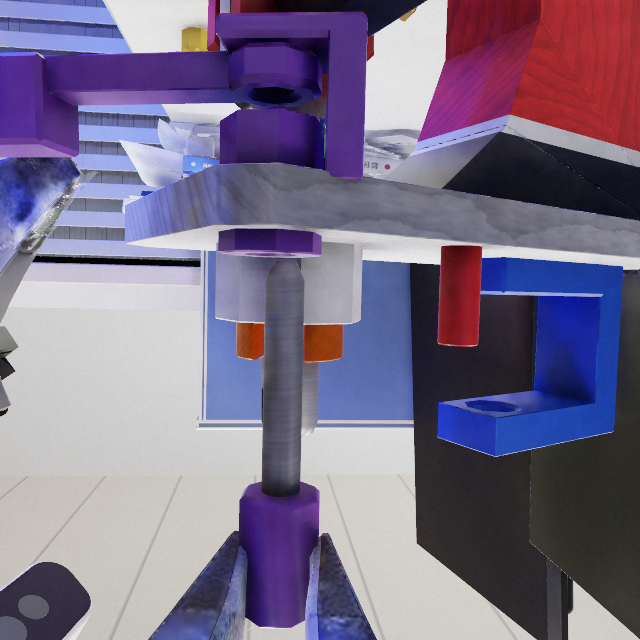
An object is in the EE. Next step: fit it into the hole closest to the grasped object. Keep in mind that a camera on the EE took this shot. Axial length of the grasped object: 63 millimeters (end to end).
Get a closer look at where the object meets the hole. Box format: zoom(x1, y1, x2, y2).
zoom(210, 220, 410, 420)
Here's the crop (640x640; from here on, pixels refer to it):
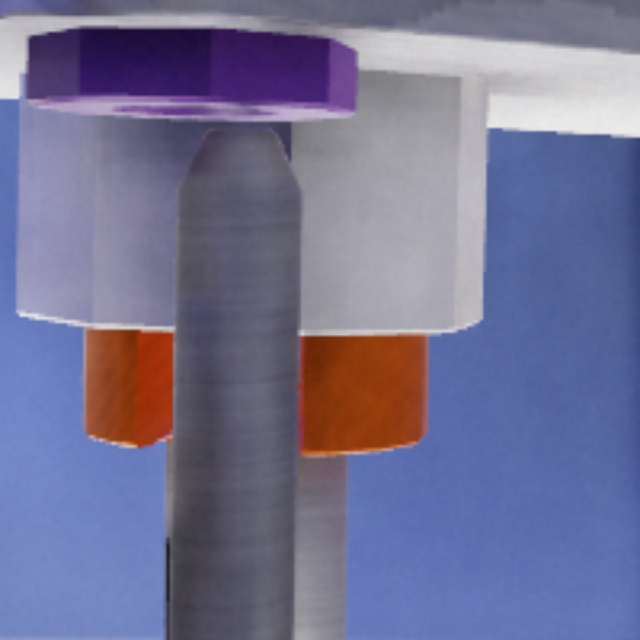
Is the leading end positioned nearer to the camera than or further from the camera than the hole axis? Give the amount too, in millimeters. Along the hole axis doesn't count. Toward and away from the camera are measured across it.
Can't tell exactly from this view: somewhere between 16.0 mm nearer and 1.0 mm nearer. A closer look or another angle would help.
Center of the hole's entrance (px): (193, 111)
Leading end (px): (241, 128)
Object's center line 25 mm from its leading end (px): (232, 576)
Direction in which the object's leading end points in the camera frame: [0.02, -1.00, -0.04]
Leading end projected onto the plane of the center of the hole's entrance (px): (241, 106)
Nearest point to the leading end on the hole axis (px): (193, 132)
